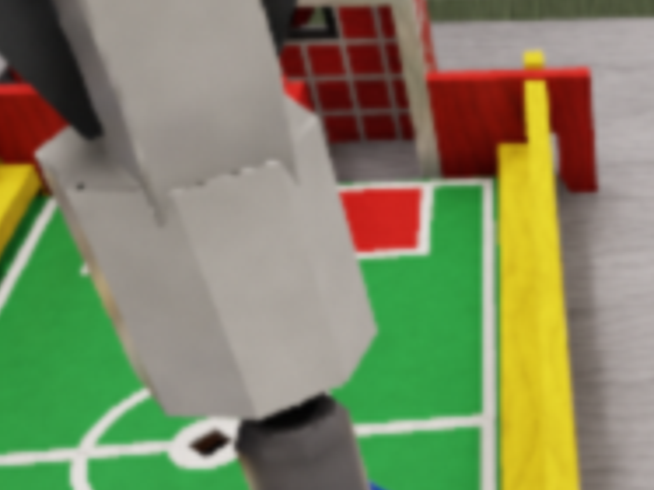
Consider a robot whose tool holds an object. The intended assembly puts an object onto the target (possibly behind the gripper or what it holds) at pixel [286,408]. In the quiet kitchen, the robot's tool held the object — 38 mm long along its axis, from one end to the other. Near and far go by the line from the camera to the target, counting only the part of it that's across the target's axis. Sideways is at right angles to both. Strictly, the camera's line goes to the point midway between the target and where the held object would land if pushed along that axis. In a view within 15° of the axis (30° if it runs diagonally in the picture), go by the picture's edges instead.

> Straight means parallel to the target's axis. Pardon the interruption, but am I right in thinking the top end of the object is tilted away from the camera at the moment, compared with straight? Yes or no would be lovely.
Yes

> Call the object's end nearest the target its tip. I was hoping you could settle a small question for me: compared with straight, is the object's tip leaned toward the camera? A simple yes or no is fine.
Yes

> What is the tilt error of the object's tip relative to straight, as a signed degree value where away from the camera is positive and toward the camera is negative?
-4°

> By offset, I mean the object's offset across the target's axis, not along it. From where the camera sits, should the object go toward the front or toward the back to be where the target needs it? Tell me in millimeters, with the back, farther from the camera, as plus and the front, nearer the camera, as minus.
-4 mm

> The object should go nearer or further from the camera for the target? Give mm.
Nearer, 4 mm.

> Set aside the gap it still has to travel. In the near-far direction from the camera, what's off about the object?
It's too far from the camera.
